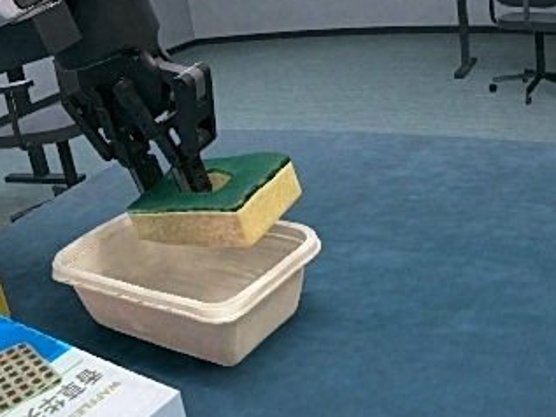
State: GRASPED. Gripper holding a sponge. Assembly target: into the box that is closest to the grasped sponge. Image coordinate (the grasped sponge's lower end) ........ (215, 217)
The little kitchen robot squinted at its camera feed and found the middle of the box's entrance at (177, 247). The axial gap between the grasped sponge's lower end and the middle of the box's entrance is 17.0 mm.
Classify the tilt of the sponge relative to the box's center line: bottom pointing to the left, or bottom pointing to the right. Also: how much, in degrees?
Right, 11.7 degrees

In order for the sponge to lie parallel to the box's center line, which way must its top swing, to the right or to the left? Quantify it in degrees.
Right, 11.7 degrees

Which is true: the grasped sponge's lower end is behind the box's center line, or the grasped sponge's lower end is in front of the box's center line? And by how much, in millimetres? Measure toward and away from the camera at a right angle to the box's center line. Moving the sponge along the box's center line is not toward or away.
Hard to tell from this view: somewhere between 9 mm in front and 5 mm behind. A closer look or another angle would help.

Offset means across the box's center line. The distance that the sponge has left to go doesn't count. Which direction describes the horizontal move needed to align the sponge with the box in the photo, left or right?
Left

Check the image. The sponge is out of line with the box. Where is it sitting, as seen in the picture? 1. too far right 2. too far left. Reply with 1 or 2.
1

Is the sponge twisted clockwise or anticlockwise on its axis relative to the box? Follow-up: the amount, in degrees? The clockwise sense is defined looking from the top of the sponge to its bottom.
Clockwise, 0.1 degrees

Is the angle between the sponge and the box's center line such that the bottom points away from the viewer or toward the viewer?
Away

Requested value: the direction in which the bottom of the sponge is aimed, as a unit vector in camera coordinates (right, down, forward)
[0.37, 0.78, 0.50]

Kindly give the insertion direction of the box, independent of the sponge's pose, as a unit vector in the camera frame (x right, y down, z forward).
[0.18, 0.87, 0.46]

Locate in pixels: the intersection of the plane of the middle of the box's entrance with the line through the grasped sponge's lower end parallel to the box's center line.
(219, 238)

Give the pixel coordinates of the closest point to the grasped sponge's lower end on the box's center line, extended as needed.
(173, 226)
